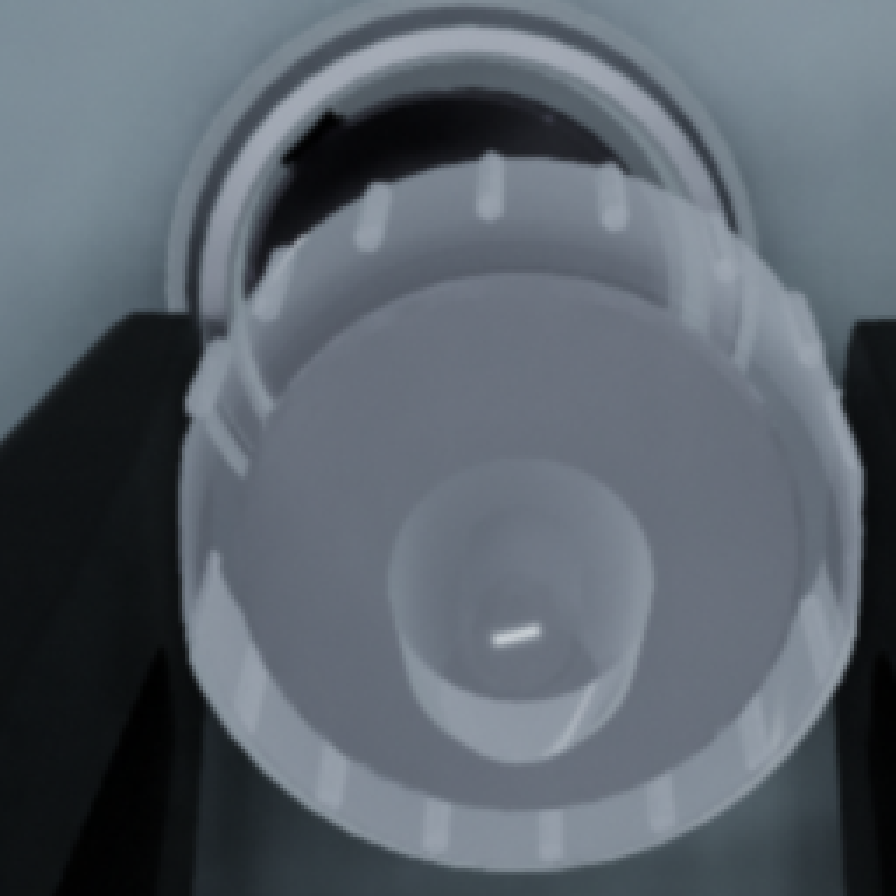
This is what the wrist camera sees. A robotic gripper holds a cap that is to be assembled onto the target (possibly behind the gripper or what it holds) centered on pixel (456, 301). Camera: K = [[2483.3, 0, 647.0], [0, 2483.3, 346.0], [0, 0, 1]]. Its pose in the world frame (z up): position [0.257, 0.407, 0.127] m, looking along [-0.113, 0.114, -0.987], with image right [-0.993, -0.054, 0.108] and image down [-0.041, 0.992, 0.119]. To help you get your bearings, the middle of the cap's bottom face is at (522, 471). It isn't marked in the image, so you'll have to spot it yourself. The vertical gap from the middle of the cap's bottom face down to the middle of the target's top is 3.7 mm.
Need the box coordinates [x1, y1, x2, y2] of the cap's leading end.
[191, 145, 850, 772]

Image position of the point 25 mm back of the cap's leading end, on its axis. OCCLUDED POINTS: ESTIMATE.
(520, 709)

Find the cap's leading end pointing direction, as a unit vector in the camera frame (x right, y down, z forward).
[-0.05, -0.30, 0.95]

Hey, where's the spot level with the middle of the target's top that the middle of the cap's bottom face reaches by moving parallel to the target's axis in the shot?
(517, 458)

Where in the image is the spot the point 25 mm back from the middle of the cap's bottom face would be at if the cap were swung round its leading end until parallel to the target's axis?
(561, 587)

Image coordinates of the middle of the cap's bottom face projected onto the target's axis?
(459, 309)

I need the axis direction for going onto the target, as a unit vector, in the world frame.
[0.00, 0.00, -1.00]

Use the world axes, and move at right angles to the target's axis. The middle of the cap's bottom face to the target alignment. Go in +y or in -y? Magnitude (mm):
-y, 7 mm

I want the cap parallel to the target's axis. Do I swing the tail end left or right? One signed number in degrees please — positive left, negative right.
-3.4

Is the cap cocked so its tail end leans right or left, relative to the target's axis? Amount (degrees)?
Left, 3.4°

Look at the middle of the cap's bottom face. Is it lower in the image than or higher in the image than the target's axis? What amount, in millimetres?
Lower, 8 mm

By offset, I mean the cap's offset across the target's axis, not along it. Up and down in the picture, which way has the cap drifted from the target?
Down

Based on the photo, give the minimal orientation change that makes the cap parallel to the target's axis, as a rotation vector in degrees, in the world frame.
[11, -3, 0]

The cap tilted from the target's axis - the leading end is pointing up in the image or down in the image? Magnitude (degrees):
Up, 10.7°
